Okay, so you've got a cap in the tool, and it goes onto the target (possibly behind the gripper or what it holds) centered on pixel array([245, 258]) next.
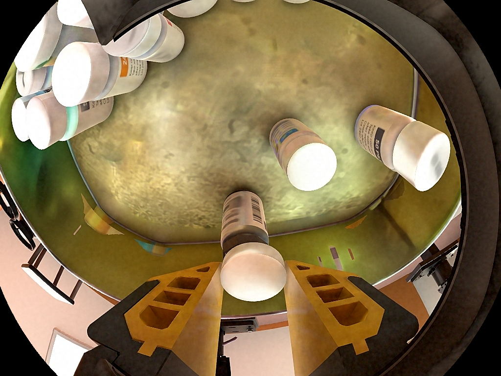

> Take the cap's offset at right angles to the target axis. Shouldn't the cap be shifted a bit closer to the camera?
No

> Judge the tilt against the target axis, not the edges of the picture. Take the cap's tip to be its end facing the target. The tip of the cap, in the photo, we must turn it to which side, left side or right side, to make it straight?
left

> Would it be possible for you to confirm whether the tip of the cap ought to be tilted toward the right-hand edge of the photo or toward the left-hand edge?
It ought to be tilted toward the left-hand edge.

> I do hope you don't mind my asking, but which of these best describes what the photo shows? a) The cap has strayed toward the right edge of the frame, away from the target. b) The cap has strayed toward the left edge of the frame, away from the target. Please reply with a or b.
a

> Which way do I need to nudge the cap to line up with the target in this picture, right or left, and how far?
Left, 3.8 mm

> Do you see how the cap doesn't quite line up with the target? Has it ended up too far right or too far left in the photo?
It's ended up too far right.

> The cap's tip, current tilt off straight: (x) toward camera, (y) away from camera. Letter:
y
